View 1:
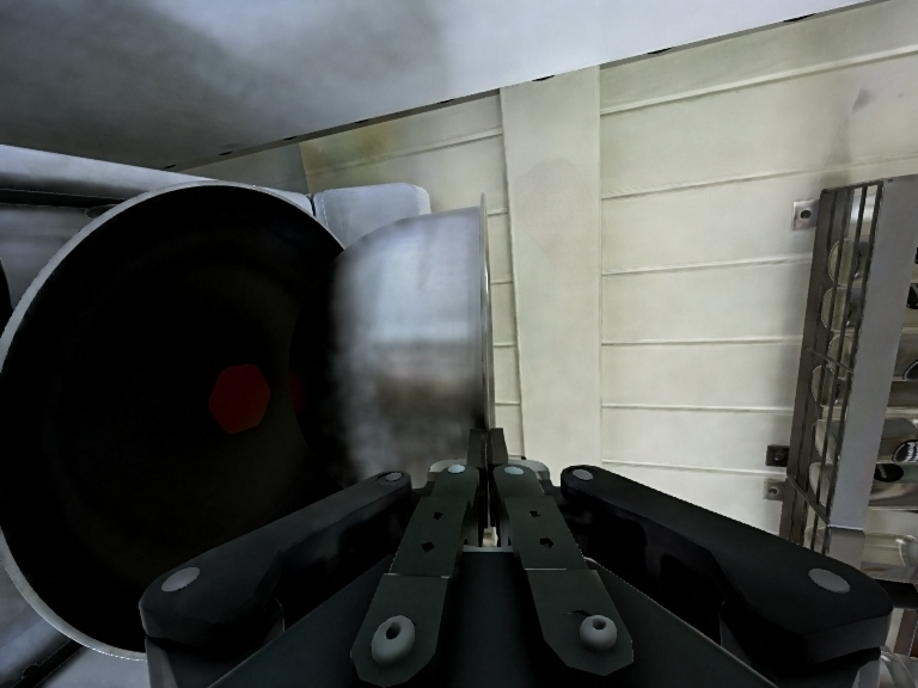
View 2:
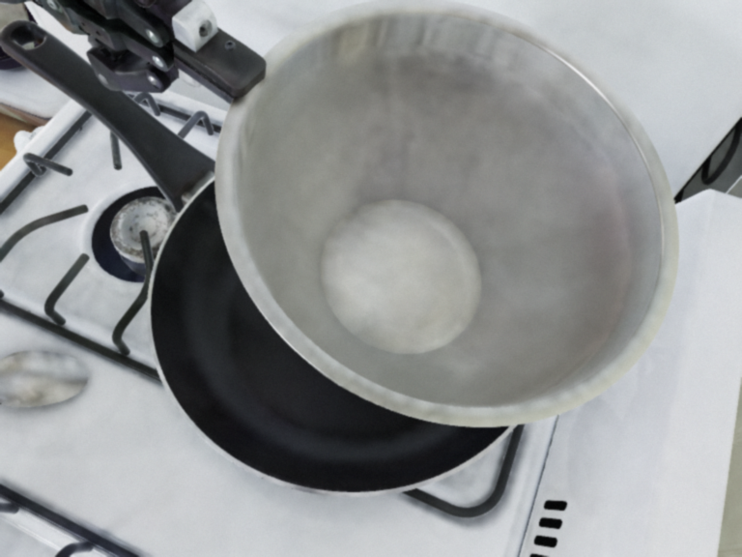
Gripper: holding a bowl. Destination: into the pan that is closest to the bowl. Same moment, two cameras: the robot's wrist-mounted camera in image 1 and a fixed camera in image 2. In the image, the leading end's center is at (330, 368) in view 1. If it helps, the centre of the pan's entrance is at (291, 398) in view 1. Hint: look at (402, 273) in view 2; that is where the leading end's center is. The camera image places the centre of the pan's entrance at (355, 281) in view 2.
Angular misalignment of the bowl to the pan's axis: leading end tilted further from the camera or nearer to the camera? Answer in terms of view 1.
Nearer

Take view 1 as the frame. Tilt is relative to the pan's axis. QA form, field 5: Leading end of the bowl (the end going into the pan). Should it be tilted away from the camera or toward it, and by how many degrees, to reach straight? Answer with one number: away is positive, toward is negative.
12°

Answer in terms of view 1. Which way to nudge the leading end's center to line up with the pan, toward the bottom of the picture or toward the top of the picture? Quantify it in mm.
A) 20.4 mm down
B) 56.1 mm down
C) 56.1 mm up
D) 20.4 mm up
A

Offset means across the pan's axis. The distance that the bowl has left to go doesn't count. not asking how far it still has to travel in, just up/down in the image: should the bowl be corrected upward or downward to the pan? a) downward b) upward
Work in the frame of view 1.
a

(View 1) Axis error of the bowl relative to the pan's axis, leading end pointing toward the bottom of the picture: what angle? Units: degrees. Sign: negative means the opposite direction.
+1

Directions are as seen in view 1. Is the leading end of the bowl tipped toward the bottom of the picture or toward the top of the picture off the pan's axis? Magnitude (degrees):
Down, 1°

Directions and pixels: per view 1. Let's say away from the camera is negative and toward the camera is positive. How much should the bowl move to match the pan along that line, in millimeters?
+21.7 mm

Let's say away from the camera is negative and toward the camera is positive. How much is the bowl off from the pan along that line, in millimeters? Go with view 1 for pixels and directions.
-21.7 mm
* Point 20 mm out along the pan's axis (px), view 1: (316, 398)
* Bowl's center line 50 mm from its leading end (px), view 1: (398, 366)
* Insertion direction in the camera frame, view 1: [-0.95, 0.03, 0.30]
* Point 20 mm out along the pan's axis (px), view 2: (355, 265)
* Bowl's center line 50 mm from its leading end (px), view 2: (423, 240)
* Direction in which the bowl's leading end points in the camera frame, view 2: [-0.18, 0.35, 0.92]
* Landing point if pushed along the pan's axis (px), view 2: (401, 282)
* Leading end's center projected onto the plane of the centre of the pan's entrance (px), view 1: (314, 368)
